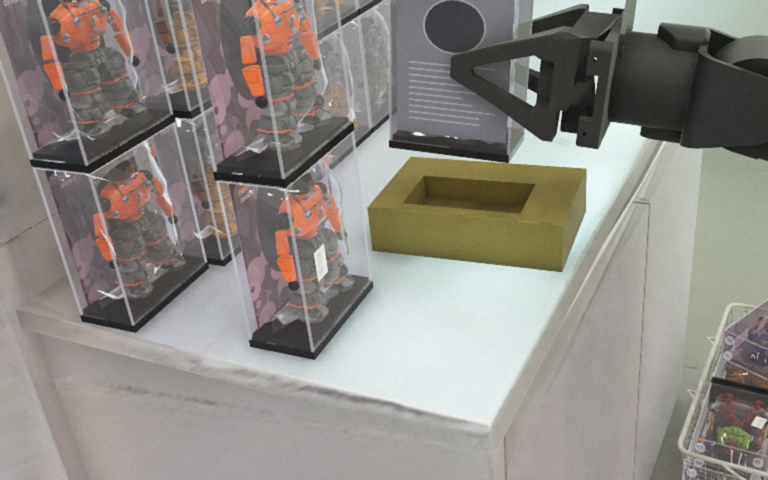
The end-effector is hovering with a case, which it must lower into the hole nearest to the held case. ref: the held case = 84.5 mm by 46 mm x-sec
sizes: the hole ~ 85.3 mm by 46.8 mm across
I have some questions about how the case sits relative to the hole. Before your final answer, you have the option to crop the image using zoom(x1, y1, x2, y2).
zoom(340, 0, 680, 340)
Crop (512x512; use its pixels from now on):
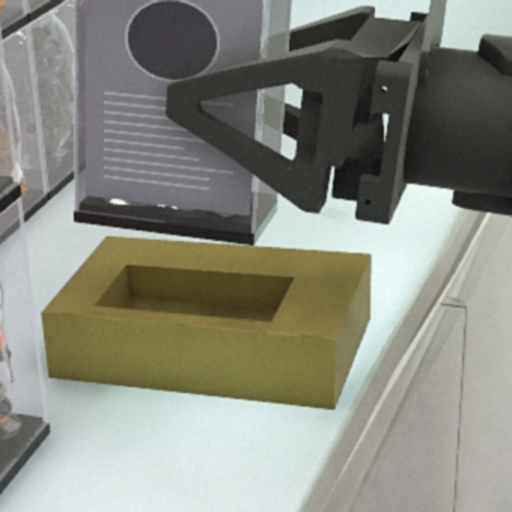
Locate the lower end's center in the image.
(176, 216)
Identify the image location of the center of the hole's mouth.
(194, 291)
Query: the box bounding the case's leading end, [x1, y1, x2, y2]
[73, 190, 277, 245]
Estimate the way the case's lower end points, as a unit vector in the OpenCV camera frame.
[0.01, 0.89, 0.46]
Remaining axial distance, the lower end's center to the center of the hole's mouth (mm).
37.1 mm
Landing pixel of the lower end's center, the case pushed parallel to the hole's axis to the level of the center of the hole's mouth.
(180, 288)
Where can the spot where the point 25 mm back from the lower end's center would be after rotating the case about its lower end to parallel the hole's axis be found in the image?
(173, 165)
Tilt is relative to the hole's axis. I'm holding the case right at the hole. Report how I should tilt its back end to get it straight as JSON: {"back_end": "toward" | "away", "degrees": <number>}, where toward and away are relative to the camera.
{"back_end": "toward", "degrees": 2}
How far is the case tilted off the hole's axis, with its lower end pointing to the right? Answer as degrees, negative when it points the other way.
-5
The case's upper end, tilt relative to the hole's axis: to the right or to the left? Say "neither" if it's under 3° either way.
Right
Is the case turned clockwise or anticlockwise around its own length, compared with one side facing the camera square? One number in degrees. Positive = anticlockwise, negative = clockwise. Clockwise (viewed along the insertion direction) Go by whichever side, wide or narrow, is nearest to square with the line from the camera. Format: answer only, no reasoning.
-16
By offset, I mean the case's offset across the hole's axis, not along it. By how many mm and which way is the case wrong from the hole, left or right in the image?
6.5 mm left
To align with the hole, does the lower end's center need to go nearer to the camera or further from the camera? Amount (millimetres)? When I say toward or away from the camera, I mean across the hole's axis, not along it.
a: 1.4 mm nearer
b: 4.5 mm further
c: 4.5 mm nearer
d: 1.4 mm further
c
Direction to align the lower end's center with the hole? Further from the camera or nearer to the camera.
Nearer
